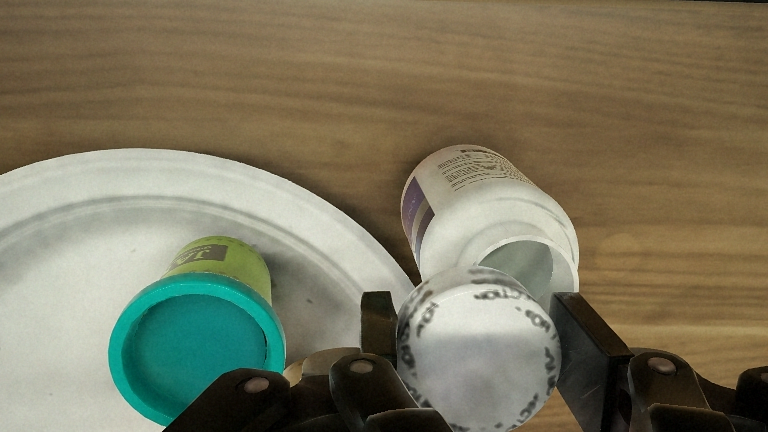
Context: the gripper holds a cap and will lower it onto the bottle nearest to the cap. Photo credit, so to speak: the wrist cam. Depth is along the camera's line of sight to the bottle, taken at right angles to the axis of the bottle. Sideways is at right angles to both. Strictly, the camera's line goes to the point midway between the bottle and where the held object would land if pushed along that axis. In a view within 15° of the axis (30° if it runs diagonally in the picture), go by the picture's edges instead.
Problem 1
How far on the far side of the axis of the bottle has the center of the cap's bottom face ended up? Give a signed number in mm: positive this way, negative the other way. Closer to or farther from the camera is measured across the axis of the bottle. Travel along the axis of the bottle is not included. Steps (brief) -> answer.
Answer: Leading end at [466, 334], bottle at [521, 292]
Gap along the axis ≈ 3.1 mm
Pushed straight on, it lands at [463, 329]
Its miss has a component of 6.0 px further from the camera
Scale that way ≈ 3.45 px/mm
Offset = 6.0 / 3.45 = 1.7 mm
Answer: +1.7

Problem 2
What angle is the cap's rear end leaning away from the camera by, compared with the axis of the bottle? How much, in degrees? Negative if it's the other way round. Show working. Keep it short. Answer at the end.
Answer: If it were straight, the cap would be seen about 30° from end-on
It's seen about 25° from end-on
Its rear end leans 30 - 25 = 5° nearer to the camera, so its leading end points further from the camera
Answer: -5

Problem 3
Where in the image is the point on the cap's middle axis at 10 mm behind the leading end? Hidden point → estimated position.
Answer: [473, 350]

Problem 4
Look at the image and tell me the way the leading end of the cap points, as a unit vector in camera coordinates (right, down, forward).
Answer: [-0.06, -0.22, 0.97]

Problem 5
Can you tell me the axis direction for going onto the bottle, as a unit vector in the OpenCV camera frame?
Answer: [-0.08, -0.30, 0.95]

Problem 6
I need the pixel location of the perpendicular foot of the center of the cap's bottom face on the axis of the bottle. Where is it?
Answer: [524, 297]

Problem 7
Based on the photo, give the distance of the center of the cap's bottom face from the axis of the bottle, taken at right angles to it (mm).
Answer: 17.7
